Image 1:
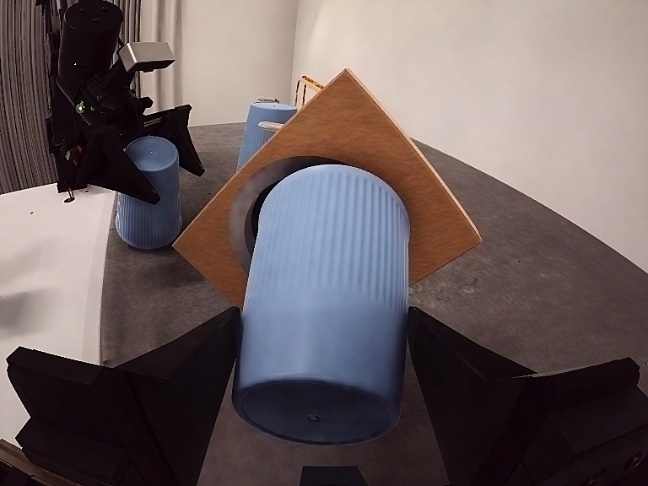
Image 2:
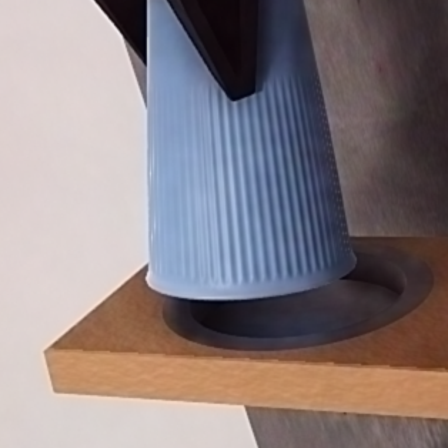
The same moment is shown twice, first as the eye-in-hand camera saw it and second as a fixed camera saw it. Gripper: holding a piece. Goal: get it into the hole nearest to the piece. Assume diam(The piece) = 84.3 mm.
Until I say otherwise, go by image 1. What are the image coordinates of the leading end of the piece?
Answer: (333, 234)
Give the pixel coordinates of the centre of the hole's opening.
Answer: (312, 243)
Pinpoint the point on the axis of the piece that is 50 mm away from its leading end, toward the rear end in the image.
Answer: (326, 299)
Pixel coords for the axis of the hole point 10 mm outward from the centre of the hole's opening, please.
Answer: (309, 252)
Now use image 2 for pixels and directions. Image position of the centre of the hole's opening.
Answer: (297, 290)
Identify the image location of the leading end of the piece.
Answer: (251, 270)
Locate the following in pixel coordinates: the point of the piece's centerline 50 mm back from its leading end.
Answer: (239, 144)
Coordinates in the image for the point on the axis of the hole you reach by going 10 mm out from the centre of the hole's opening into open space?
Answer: (294, 267)
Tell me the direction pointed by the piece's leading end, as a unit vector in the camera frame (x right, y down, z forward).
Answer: [0.07, 0.92, 0.38]
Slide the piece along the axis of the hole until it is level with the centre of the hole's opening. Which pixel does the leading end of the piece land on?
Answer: (254, 289)
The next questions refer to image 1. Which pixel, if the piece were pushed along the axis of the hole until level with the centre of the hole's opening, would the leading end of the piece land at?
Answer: (335, 227)
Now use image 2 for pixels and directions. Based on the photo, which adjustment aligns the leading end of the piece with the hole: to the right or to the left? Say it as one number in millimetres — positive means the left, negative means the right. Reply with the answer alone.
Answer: -16.8
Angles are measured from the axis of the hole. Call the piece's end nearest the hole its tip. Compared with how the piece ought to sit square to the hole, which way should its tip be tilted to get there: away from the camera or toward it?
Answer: Away from the camera
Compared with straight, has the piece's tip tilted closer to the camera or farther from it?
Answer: Closer to the camera.
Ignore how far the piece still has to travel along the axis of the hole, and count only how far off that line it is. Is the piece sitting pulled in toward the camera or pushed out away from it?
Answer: Pushed out away from the camera, 8.0 mm.
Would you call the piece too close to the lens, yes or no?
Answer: No
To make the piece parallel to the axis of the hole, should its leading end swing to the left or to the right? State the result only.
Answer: Right
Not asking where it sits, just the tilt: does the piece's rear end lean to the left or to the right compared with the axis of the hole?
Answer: Right
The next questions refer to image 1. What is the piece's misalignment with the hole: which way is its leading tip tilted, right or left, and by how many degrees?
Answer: Left, 5.9 degrees
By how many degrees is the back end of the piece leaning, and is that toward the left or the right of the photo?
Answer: 5.9°, toward the right.
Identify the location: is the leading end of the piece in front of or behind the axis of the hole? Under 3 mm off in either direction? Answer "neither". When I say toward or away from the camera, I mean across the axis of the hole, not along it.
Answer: In front
